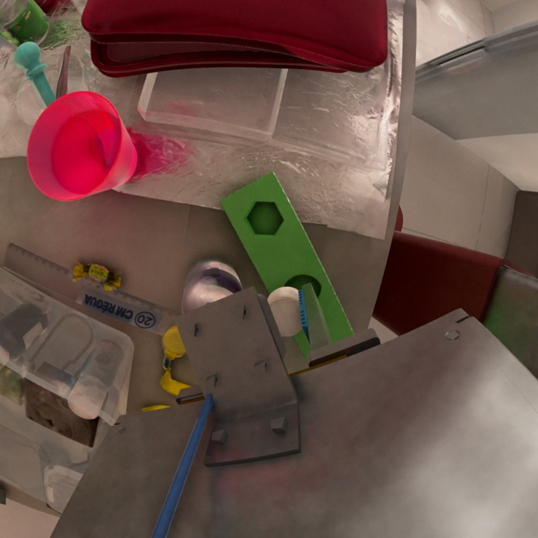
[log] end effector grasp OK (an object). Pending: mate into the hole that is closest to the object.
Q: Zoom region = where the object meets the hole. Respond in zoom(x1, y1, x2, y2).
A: zoom(240, 240, 350, 350)
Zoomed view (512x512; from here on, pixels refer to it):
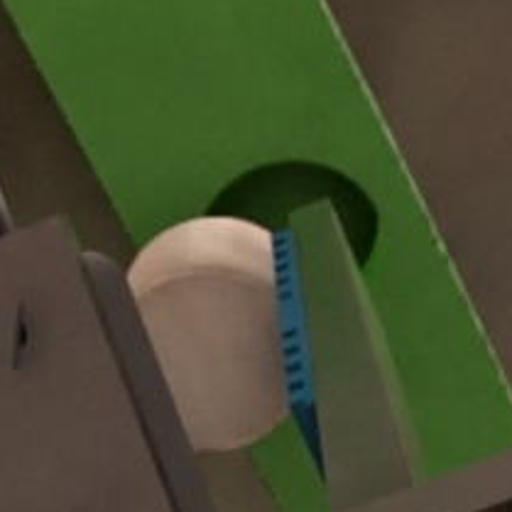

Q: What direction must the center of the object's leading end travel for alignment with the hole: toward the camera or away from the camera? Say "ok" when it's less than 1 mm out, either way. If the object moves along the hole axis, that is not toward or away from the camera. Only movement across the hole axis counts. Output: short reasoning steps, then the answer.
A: Leading end at (214, 304), hole at (290, 249)
Gap along the axis ≈ 23.2 mm
Pushed straight in, it lands at (221, 254)
Its miss has a component of 8.0 px away from the camera
Scale that way ≈ 5.82 px/mm
Offset = 8.0 / 5.82 = 1.4 mm
=> Toward

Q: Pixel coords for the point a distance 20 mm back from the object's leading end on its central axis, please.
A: (204, 354)

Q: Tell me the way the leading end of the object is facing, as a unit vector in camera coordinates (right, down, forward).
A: [0.12, -0.20, 0.97]

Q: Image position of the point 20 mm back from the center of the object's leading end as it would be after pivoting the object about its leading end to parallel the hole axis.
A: (207, 358)
